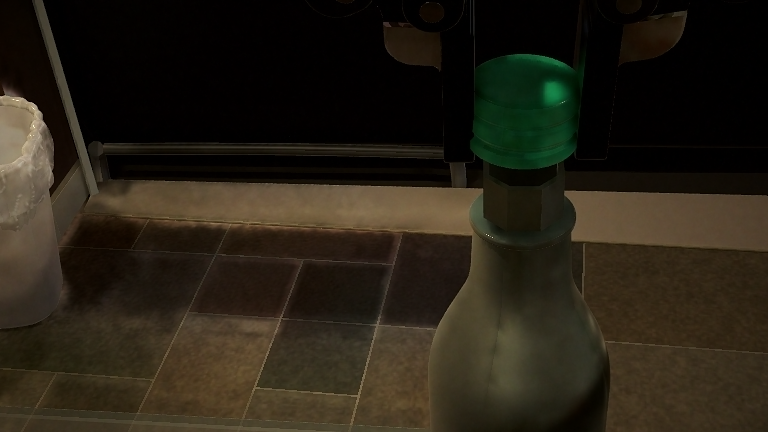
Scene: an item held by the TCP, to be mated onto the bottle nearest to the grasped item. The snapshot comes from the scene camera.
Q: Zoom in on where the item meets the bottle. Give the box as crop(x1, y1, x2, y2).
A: crop(430, 40, 620, 230)
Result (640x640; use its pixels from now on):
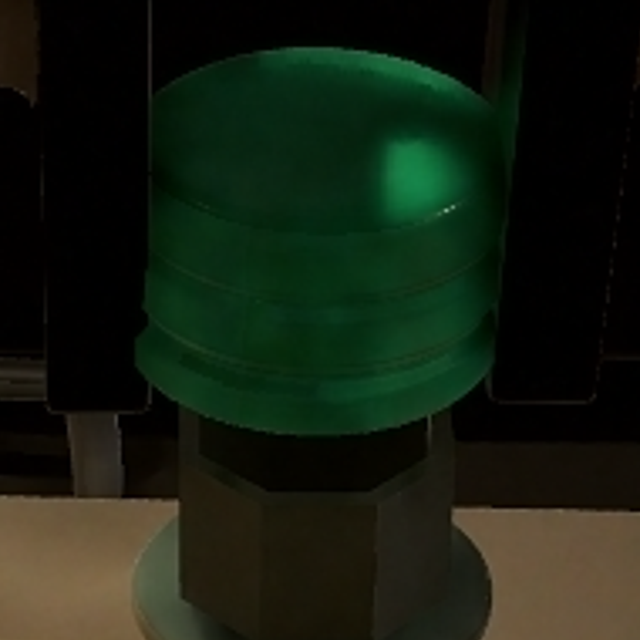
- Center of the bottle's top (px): [314, 427]
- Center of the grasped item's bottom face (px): [308, 333]
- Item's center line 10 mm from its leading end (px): [315, 205]
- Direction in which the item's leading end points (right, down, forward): [0.04, 0.80, 0.60]
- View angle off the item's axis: 57 degrees
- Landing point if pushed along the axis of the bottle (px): [306, 440]
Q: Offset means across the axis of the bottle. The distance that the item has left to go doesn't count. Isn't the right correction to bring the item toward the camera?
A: No
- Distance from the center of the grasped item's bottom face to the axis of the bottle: 1.8 mm
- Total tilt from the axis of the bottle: 1 degree
